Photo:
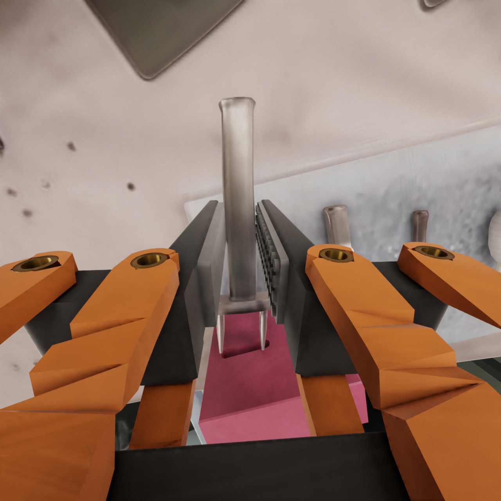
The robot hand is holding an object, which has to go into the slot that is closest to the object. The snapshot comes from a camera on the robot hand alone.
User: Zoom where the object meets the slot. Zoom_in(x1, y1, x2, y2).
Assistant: zoom_in(80, 150, 340, 410)
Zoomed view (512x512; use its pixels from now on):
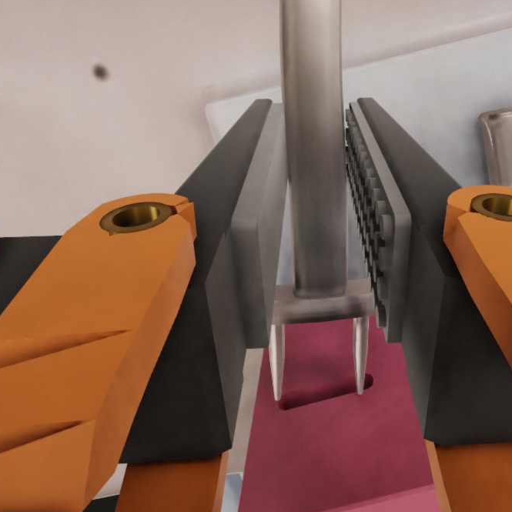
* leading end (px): [319, 396]
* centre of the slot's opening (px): [325, 391]
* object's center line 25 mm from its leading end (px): [316, 318]
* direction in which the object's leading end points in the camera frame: [0.02, 0.98, 0.20]
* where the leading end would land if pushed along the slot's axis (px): [321, 404]

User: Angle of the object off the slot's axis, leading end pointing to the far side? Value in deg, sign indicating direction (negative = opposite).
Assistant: -3

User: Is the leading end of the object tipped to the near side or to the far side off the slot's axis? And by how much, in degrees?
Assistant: 3° to the near side

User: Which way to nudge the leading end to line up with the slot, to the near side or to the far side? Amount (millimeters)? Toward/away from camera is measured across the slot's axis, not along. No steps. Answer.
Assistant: 4.5 mm to the far side

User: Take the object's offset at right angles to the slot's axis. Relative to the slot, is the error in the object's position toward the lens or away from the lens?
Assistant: Toward the lens

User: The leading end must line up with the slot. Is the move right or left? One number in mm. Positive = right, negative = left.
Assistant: 2.3

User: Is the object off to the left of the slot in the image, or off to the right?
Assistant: It's off to the left.
